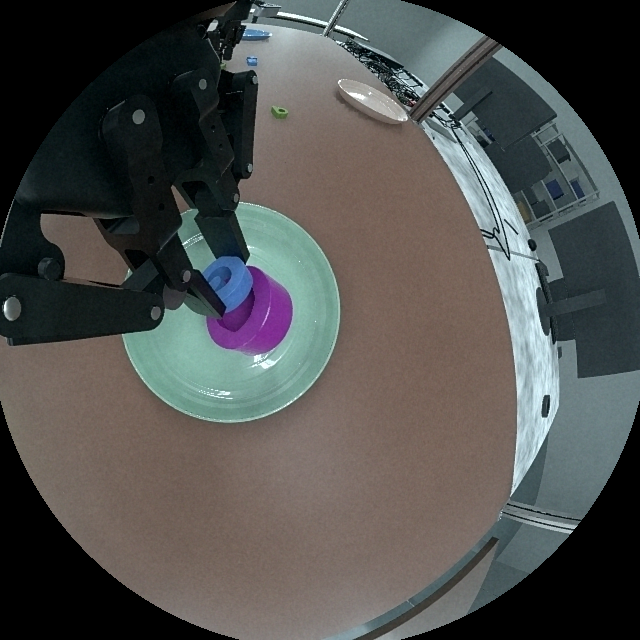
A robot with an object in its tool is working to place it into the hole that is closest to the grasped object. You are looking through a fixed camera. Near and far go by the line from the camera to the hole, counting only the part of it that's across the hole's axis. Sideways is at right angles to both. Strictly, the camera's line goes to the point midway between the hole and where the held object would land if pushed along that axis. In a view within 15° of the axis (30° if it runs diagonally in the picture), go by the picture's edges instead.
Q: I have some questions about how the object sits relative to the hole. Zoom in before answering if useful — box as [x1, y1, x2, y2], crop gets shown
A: [170, 230, 290, 350]
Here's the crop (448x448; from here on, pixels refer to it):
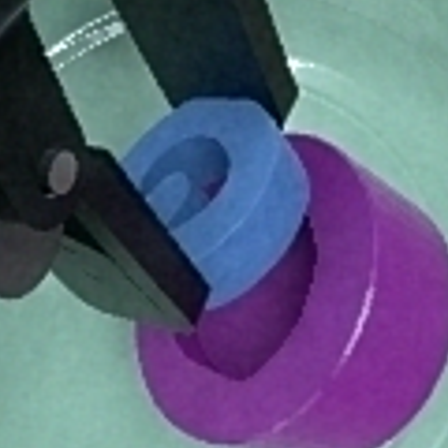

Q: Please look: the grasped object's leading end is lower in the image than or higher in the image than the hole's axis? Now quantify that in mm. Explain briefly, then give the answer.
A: Leading end at (223, 218), hole at (240, 280)
Gap along the axis ≈ 7.6 mm
Pushed straight in, it lands at (253, 234)
Its miss has a component of 47.7 px toward the top of the picture
Scale that way ≈ 6.04 px/mm
Offset = 47.7 / 6.04 = 7.9 mm
Answer: Higher, 7.9 mm

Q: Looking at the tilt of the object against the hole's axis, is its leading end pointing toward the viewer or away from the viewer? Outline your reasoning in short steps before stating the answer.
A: Leading end at (223, 218)
10 mm back along its center line: (193, 183)
If it were straight, that would be at (181, 195)
The difference has a component of 3.9 px toward the viewer
At about 3.9 px/mm, that's 3.9 / 3.9 = 1.0 mm
Its tail end leans asin(1.0 / 10) = 6° that way, so its leading end points away from the viewer
Answer: Away

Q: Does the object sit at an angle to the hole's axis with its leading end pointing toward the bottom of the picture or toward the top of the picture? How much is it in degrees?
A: Down, 14 degrees
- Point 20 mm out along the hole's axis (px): (154, 241)
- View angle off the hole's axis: 47 degrees
